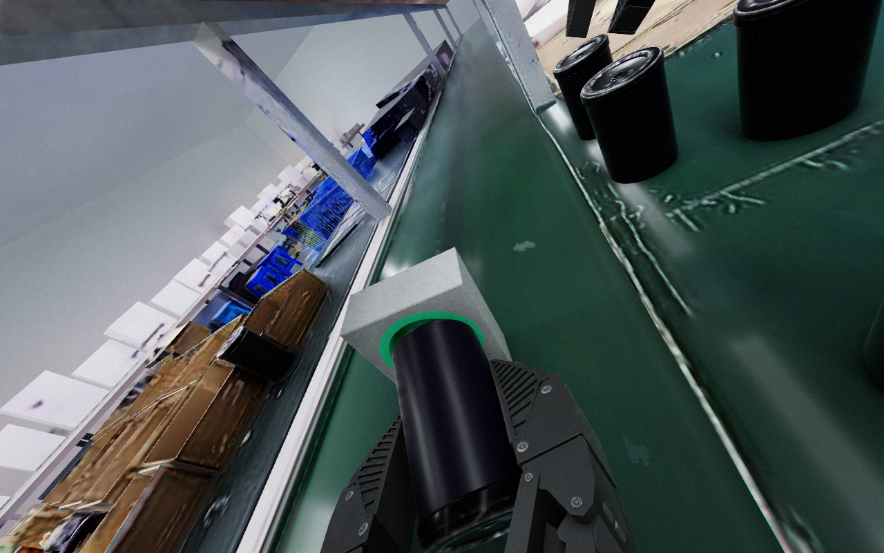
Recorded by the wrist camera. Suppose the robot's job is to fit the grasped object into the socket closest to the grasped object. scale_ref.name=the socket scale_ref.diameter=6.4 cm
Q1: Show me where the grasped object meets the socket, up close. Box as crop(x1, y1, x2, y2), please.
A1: crop(220, 163, 610, 553)
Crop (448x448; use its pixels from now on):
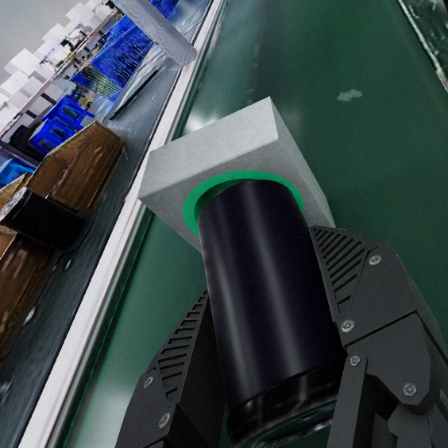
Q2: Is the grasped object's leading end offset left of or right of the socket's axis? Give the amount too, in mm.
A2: 2.2 mm right
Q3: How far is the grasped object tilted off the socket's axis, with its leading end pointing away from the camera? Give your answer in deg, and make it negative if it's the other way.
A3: -1.6
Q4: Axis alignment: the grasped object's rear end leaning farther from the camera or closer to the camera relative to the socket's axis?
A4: Farther
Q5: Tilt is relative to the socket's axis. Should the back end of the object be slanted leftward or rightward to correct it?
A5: It should be slanted leftward.
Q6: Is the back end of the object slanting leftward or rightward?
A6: It slants rightward.
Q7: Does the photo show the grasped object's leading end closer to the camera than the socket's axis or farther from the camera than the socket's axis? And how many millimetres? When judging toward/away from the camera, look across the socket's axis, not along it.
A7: 8.4 mm closer
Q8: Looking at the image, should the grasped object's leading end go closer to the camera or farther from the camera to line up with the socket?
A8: Farther
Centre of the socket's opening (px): (243, 213)
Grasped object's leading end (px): (247, 214)
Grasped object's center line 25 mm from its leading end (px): (258, 250)
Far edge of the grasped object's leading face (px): (248, 241)
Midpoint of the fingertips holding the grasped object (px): (272, 270)
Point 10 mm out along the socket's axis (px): (244, 226)
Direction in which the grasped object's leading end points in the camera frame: [-0.27, -0.61, 0.75]
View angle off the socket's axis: 52.2°
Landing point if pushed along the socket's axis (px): (246, 204)
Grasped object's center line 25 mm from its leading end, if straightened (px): (250, 251)
